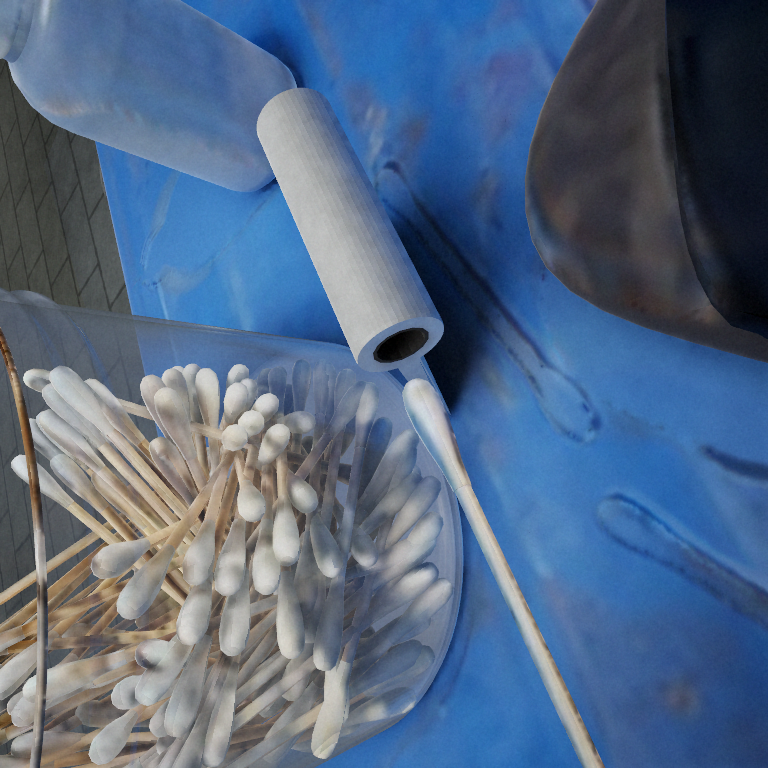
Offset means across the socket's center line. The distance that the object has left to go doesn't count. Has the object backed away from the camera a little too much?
No
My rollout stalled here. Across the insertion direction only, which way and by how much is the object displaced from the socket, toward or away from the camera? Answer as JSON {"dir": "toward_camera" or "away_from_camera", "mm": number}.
{"dir": "toward_camera", "mm": 5}
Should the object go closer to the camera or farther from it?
Farther
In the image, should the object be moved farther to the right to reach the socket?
Yes
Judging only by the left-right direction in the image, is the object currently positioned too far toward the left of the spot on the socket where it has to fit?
Yes
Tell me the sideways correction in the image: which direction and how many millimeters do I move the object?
Right, 1 mm
